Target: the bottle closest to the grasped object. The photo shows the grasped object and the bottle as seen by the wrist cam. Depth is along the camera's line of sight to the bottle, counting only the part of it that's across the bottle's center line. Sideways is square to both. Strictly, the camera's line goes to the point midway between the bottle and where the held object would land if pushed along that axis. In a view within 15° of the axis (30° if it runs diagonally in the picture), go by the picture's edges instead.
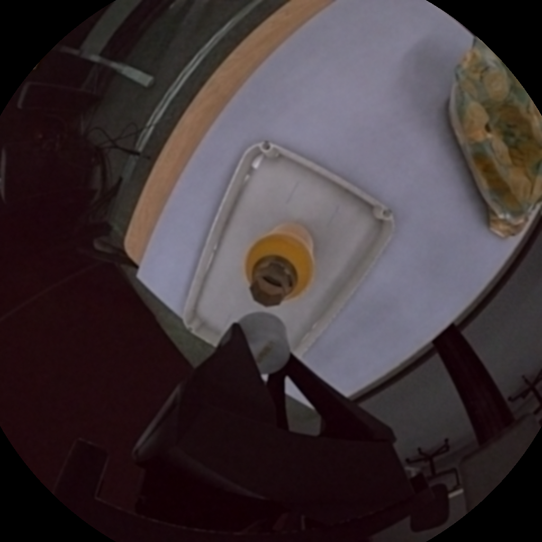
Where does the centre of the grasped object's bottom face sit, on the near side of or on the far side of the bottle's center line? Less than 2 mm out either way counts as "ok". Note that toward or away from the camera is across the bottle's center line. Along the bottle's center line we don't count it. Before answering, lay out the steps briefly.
Leading end at (259, 334), bottle at (267, 291)
Gap along the axis ≈ 30.5 mm
Pushed straight on, it lands at (270, 307)
Its miss has a component of 13.7 px to the far side
Scale that way ≈ 1.25 px/mm
Offset = 13.7 / 1.25 = 11.0 mm
Answer: far side
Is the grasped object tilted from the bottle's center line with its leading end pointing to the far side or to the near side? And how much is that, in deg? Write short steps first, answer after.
Leading end at (259, 334)
10 mm back along its center line: (260, 345)
If it were straight, that would be at (255, 345)
The difference has a component of 1.8 px to the near side
At about 1.32 px/mm, that's 1.8 / 1.32 = 1.4 mm
Its back end leans asin(1.4 / 10) = 8° that way, so its leading end points to the far side
Answer: 8° to the far side
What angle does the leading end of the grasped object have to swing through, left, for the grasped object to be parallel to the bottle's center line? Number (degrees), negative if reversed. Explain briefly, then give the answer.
Leading end at (259, 334)
10 mm back along its center line: (260, 345)
If it were straight, that would be at (255, 345)
The difference has a component of 4.7 px right
At about 1.86 px/mm, that's 4.7 / 1.86 = 2.5 mm
Its back end leans asin(2.5 / 10) = 14° that way, so its leading end points left
Answer: -14
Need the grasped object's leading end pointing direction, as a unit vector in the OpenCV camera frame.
[-0.08, -0.34, 0.94]
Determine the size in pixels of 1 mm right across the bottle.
1.5
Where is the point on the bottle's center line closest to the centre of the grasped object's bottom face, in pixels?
(255, 315)
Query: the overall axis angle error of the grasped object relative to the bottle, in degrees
17
